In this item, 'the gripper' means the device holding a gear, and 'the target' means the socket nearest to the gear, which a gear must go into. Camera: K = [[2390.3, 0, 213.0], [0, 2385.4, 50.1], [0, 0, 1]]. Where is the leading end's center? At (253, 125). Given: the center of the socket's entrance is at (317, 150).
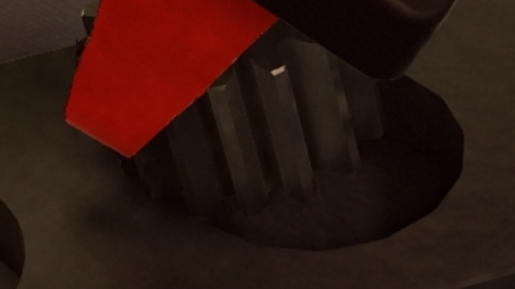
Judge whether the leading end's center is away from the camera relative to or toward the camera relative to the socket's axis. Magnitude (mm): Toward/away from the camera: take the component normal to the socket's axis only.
Away, 2.4 mm

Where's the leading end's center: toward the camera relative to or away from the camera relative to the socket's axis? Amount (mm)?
Away, 2.4 mm

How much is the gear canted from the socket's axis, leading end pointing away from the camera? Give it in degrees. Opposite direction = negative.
0.0

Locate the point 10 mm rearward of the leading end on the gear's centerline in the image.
(240, 75)

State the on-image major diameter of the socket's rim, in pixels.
292 px

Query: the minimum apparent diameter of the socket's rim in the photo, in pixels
188 px

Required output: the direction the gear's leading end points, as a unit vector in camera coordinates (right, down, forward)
[0.21, 0.77, 0.60]

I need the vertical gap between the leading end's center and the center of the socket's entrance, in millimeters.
4.1 mm

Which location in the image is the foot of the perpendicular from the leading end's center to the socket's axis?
(316, 130)

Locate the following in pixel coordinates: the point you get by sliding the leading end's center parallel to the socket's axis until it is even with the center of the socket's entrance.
(255, 145)

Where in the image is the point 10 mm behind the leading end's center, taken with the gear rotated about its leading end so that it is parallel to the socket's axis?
(249, 74)
